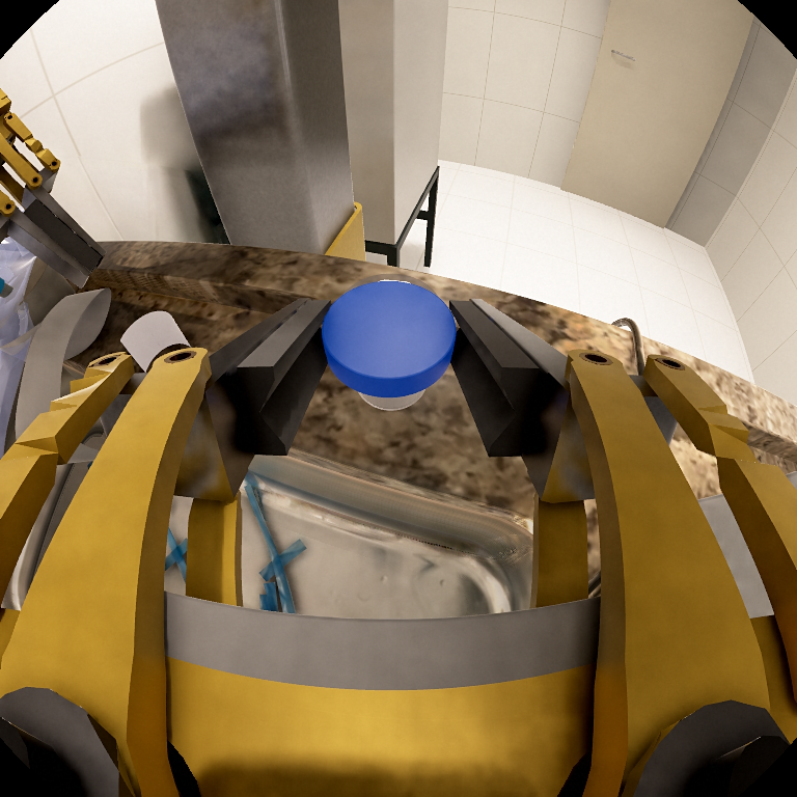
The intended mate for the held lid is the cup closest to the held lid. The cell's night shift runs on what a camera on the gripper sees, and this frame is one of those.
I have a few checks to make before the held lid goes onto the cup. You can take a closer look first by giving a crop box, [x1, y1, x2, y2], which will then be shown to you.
[270, 210, 550, 490]
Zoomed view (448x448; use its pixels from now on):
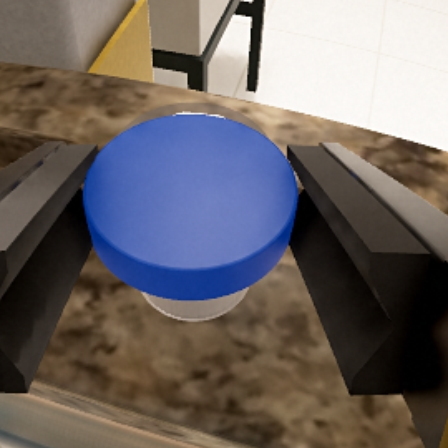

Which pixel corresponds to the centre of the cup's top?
(191, 162)

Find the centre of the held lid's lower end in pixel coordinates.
(190, 213)

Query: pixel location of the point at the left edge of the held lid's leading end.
(89, 216)

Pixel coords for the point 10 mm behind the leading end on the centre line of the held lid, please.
(190, 182)

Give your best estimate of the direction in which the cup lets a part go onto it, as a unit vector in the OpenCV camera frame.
[0.00, 0.47, 0.88]

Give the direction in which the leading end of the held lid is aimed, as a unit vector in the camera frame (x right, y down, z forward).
[-0.02, 0.52, 0.85]

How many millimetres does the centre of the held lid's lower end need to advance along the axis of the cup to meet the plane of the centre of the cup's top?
9.1 mm

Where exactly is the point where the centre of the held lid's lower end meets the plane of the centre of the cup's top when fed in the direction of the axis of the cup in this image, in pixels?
(191, 236)

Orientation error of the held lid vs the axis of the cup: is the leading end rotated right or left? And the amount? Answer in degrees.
1° left

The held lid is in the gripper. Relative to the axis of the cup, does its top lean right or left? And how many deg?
1° right

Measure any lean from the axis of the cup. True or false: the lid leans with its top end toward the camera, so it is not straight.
False

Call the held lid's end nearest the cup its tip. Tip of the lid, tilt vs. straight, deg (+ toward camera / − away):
3°

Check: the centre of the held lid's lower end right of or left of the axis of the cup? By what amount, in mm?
0.6 mm left

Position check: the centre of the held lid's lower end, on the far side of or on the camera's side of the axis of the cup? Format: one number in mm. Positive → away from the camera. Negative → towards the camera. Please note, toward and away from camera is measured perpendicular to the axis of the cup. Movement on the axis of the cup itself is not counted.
-23.6

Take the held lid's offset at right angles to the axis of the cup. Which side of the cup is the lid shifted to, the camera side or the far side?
The camera side, 23.6 mm.
